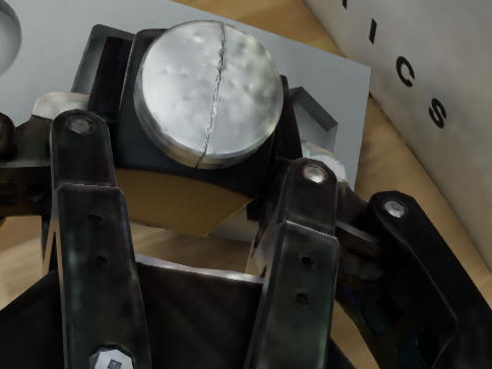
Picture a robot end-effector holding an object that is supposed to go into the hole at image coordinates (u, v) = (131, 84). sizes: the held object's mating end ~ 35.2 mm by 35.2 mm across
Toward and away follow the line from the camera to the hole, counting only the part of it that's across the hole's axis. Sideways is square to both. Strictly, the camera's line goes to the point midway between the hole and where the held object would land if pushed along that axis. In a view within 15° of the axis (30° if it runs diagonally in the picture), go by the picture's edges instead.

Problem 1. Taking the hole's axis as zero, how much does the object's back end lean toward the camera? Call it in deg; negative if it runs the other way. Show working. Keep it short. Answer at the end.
If it were straight, the object would be seen about 16° from end-on
It's seen about 17° from end-on
Its back end leans 17 - 16 = 1° away from the camera, so its leading end points toward the camera
Answer: -1
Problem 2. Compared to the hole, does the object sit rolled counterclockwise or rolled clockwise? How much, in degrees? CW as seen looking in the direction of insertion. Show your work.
Across its leading end, its midline runs from (102, 158) to (216, 182)
Matched to the hole, that would run from (103, 154) to (215, 186)
So it's rolled about 4° counterclockwise
Answer: Counterclockwise, 4°
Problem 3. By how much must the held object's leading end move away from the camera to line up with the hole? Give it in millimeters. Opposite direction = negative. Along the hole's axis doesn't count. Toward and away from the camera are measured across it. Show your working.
Leading end at (160, 170), hole at (131, 84)
Gap along the axis ≈ 9.0 mm
Pushed straight in, it lands at (155, 177)
Its miss has a component of 74.8 px toward the camera
Scale that way ≈ 2.96 px/mm
Offset = 74.8 / 2.96 = 25.3 mm
Answer: 25.3
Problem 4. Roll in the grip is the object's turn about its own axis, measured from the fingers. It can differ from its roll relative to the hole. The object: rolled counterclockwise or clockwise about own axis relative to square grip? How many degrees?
Clockwise, 1°
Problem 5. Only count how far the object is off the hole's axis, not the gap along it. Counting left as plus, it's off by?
-19.3 mm
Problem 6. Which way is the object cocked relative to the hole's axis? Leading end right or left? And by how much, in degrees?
Right, 1°
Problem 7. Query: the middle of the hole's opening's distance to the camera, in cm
20.8 cm
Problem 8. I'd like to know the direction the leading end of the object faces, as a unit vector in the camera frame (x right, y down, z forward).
[-0.09, 0.29, 0.95]
